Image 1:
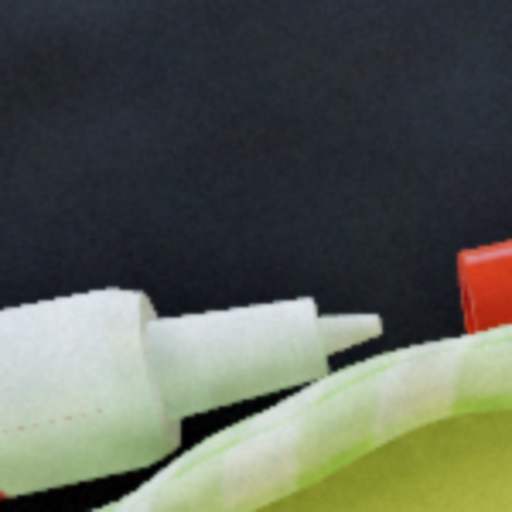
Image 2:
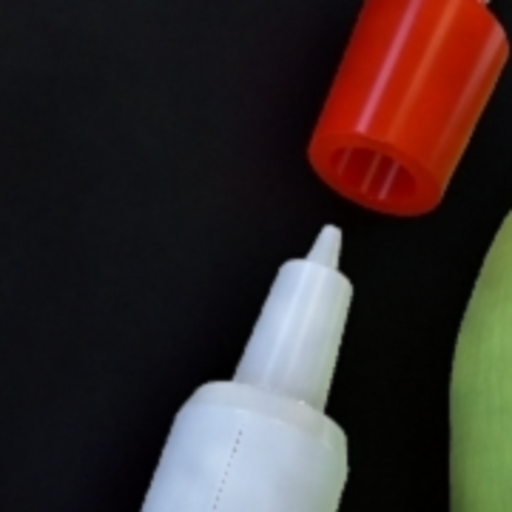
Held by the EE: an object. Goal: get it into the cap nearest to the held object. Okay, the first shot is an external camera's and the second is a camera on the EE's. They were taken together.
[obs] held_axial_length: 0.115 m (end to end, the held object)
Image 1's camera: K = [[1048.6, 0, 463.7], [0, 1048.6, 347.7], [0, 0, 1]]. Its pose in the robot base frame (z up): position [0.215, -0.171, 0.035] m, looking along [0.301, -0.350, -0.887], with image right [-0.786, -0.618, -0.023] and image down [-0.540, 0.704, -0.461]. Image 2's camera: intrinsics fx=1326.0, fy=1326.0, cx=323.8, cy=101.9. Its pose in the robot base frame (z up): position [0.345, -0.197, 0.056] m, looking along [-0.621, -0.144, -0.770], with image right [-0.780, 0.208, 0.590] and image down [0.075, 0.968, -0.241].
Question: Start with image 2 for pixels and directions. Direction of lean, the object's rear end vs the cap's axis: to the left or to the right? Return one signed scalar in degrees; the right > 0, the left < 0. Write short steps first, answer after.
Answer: Leading end at [333, 229]
20 mm back along its center line: [277, 397]
If it were straight, that would be at [262, 391]
The difference has a component of 16.4 px to the right
At about 9.86 px/mm, that's 16.4 / 9.86 = 1.7 mm
Its rear end leans asin(1.7 / 20) = 5° that way, so its leading end points to the left
Answer: 5
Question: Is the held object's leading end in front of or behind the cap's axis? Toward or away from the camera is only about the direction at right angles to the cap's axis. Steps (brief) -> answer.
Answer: Image 2: leading end at [333, 229], cap at [373, 175]
Image 1: leading end at [380, 323], cap at [472, 330]
Let g be the gap along the axis, d the offset away from image 2's camera, and s the offset to the right in image 2
s ≈ -1.7 mm
In image 2 it looks 7.1 mm out along the axis: 0.87 g + 0.49 d = 7.1
In image 1 it looks -2.2 mm across the axis (down is positive): 0.84 d + 0.54 s = -2.2
Solving: g = 9.0 mm, d = -1.5 mm
Answer: in front
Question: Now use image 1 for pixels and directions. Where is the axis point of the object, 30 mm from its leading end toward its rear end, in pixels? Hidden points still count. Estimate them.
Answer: [80, 387]
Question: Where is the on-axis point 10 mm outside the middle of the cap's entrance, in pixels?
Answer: [374, 347]
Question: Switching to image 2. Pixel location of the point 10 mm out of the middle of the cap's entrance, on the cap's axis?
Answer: [341, 248]
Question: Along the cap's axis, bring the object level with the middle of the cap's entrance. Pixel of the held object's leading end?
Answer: [362, 163]
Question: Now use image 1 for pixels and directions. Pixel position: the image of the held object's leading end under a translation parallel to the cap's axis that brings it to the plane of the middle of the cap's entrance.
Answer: [467, 309]
